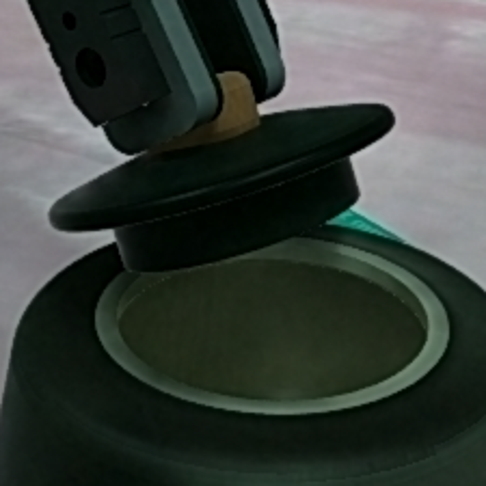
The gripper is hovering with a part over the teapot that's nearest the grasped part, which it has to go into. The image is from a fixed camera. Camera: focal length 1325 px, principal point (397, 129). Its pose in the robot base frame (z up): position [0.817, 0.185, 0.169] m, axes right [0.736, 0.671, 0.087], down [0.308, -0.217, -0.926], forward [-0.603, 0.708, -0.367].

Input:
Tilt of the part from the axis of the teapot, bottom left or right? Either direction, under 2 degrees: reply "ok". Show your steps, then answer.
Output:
Bottom at (243, 228)
10 mm back along its center line: (226, 173)
If it were straight, that would be at (246, 175)
The difference has a component of 19.9 px left
At about 5.91 px/mm, that's 19.9 / 5.91 = 3.4 mm
Its tail end leans asin(3.4 / 10) = 20° that way, so its bottom points right
Answer: right

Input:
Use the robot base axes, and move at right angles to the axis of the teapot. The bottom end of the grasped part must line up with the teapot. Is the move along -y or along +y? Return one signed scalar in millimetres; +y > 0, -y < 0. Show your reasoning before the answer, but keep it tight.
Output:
Move right ≈ 6.1 mm, along [0.69, 0.72, 0.00]
Move to the far side ≈ -8.5 mm, along [-0.72, 0.69, 0.00]
y: 6.1 × 0.72 + -8.5 × 0.69 = -1.5 mm
Answer: -1.5

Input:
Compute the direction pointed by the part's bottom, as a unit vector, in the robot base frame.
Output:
[0.40, 0.08, -0.91]

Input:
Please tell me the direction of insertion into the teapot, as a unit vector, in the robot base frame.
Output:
[0.00, 0.00, -1.00]

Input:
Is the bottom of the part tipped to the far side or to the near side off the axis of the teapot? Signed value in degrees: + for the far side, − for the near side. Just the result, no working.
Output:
-15

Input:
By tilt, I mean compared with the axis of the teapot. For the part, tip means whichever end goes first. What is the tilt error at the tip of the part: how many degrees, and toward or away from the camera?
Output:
15° toward the camera

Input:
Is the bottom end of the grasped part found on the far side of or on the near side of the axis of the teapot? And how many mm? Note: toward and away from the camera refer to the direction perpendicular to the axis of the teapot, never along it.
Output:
far side, 8.5 mm

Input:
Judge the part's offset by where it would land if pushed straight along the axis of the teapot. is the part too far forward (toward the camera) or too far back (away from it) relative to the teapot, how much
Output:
too far back, 8.5 mm

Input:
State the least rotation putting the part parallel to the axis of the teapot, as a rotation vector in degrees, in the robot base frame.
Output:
[-5, 24, 0]

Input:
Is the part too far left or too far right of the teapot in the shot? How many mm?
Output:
Left, 6.1 mm

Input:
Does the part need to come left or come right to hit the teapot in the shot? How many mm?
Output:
Right, 6.1 mm

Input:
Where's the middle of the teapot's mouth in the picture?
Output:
(274, 312)

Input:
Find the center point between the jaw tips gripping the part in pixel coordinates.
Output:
(187, 81)

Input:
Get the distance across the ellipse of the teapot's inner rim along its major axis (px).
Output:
313 px

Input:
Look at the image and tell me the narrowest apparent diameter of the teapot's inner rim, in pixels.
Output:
156 px

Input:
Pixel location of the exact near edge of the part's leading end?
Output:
(229, 259)

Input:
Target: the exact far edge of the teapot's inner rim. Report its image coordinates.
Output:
(277, 242)

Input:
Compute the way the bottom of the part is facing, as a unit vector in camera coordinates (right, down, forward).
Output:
[0.27, 0.95, 0.15]

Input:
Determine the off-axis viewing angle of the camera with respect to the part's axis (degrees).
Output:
79 degrees

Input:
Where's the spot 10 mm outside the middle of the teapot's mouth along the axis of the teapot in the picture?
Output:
(278, 260)

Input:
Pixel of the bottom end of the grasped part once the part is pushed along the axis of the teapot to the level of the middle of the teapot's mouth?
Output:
(240, 287)
